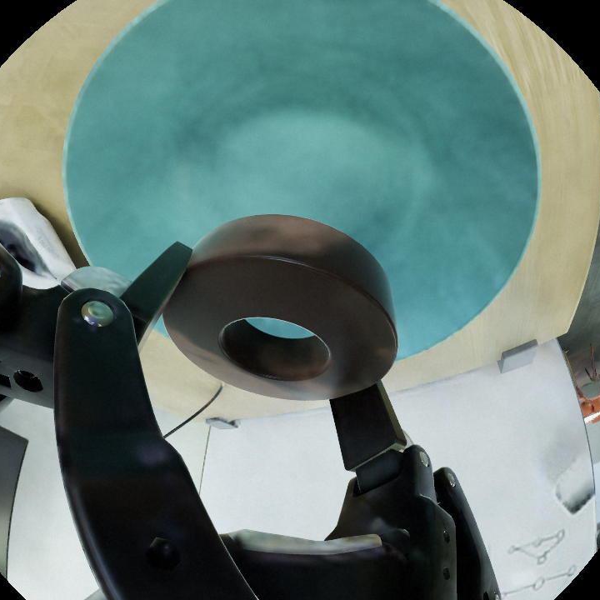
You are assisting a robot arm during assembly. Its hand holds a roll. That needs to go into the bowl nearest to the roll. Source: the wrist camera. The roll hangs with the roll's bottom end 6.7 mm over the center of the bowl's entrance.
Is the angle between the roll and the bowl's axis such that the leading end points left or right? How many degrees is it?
right, 5°

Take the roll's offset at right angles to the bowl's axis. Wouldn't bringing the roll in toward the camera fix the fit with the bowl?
Yes

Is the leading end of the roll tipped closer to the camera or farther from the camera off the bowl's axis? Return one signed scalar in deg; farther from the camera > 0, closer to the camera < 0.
1

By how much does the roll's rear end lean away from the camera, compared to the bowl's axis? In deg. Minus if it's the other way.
-1
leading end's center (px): [284, 308]
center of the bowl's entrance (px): [292, 258]
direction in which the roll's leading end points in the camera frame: [0.16, -0.77, 0.62]
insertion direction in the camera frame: [0.07, -0.80, 0.60]
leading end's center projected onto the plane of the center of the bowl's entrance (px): [285, 294]
